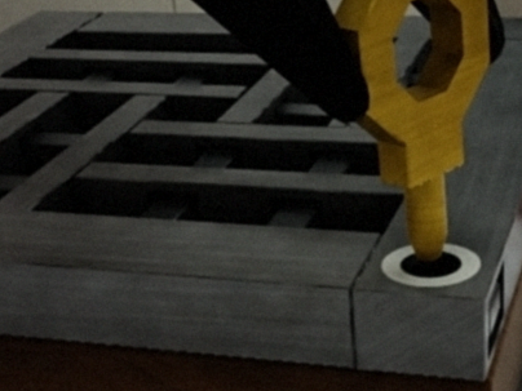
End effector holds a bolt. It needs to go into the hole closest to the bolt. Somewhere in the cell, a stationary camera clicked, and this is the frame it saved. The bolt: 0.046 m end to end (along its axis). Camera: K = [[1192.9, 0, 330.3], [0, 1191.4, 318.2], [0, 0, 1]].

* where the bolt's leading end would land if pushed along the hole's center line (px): [429, 266]
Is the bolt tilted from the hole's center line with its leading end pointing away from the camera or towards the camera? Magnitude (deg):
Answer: towards, 1.0 degrees
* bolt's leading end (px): [429, 257]
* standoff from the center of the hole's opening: 1.6 mm
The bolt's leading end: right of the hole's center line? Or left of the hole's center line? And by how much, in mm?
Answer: left, 0.2 mm
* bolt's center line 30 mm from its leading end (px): [414, 62]
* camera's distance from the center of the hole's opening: 18.2 cm
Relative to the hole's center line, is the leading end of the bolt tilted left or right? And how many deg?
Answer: right, 2.7 degrees
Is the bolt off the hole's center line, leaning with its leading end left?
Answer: no
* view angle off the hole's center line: 63.8 degrees
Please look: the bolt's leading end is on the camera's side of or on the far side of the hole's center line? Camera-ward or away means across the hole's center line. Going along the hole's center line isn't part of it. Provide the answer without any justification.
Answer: camera's side
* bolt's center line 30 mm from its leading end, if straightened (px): [424, 63]
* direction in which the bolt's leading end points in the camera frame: [0.10, 0.88, 0.46]
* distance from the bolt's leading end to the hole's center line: 0.9 mm
